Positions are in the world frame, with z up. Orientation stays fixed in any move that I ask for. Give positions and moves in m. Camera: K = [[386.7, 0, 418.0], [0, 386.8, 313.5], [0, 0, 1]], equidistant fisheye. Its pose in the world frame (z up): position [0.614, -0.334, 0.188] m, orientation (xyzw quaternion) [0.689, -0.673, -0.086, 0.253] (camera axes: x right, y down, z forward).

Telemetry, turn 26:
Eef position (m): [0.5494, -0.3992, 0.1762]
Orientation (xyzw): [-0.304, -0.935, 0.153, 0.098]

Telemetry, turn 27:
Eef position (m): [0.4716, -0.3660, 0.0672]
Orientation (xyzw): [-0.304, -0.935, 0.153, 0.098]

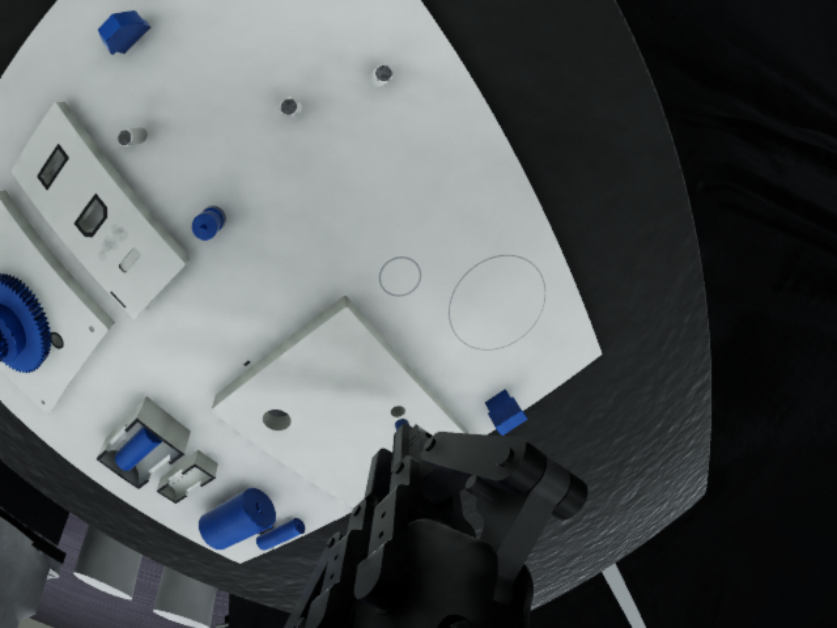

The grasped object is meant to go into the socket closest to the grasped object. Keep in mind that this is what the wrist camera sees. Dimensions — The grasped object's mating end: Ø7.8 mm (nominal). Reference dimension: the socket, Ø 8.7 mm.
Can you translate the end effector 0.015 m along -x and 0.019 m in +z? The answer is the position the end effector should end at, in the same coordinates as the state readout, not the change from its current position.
[0.4566, -0.3660, 0.0862]
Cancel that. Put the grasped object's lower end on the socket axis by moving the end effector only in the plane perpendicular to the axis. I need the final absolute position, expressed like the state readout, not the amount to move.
[0.4619, -0.3683, 0.0672]
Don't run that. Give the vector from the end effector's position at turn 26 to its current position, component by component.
[-0.0778, 0.0332, -0.1090]
